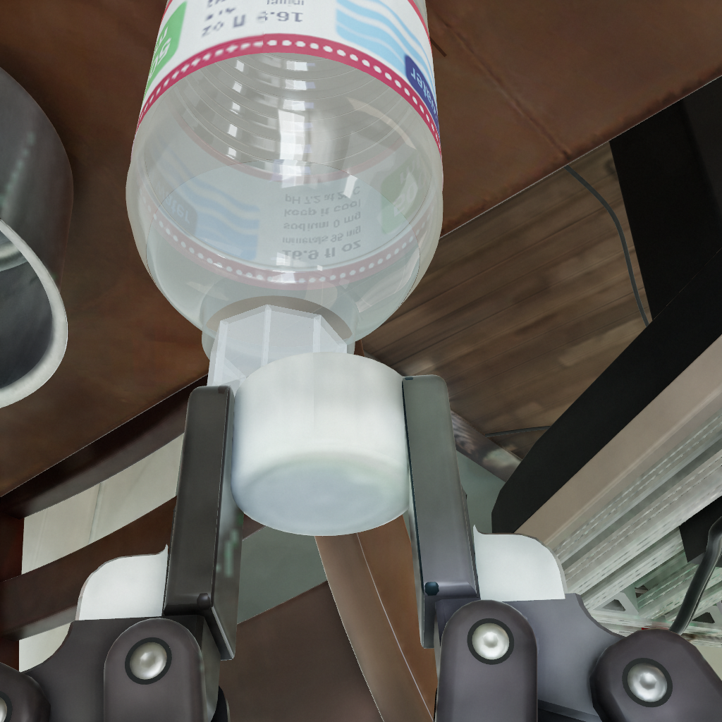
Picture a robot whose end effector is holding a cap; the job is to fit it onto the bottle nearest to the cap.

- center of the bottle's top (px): x=274, y=407
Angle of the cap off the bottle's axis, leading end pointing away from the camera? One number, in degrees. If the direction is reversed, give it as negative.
1
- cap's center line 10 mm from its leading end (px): x=325, y=458
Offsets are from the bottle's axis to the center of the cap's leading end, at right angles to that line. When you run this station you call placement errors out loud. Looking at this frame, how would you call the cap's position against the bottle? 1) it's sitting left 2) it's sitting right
2
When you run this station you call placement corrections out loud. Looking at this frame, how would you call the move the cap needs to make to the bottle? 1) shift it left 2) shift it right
1
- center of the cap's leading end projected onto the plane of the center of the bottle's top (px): x=325, y=389
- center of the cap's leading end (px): x=324, y=406
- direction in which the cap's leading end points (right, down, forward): [-0.03, -0.79, 0.61]
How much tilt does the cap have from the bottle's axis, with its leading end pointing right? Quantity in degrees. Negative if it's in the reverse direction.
-2
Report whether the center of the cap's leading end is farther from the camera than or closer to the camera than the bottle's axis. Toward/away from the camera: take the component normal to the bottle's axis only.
closer
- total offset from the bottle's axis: 10 mm
